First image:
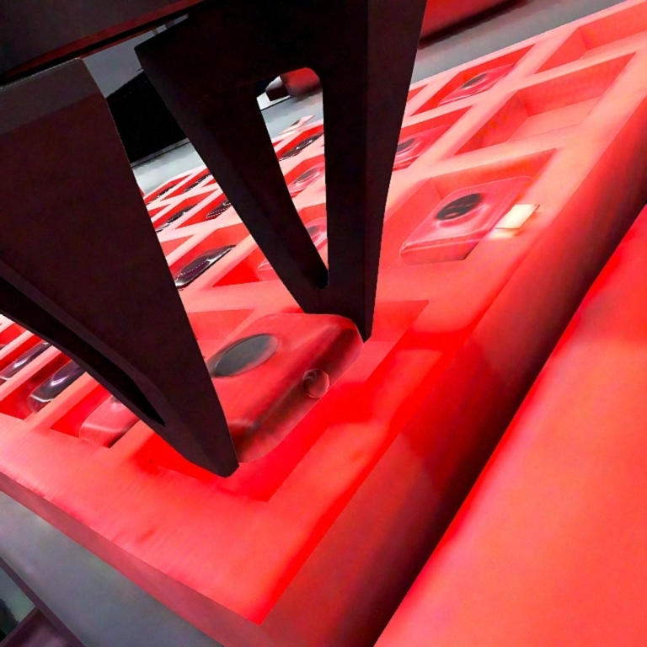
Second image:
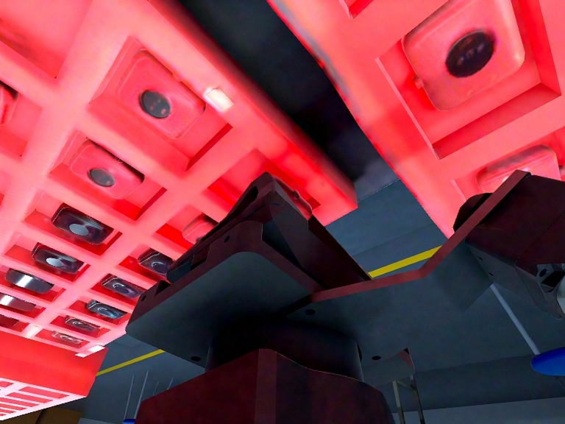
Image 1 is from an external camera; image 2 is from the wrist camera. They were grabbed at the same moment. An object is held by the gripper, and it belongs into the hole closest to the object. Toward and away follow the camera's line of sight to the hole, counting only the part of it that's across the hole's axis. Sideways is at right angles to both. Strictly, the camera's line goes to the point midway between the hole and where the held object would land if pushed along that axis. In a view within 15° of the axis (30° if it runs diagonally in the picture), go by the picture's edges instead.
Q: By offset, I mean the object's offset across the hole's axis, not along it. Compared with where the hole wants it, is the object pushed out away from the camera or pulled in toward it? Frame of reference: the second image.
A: Pushed out
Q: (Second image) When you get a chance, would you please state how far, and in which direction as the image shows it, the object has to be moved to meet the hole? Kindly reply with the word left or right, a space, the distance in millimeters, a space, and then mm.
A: left 8 mm
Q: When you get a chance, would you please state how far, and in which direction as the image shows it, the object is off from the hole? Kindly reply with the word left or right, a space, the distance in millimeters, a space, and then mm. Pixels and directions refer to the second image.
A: right 8 mm
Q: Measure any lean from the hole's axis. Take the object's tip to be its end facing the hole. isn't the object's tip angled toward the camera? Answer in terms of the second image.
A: no
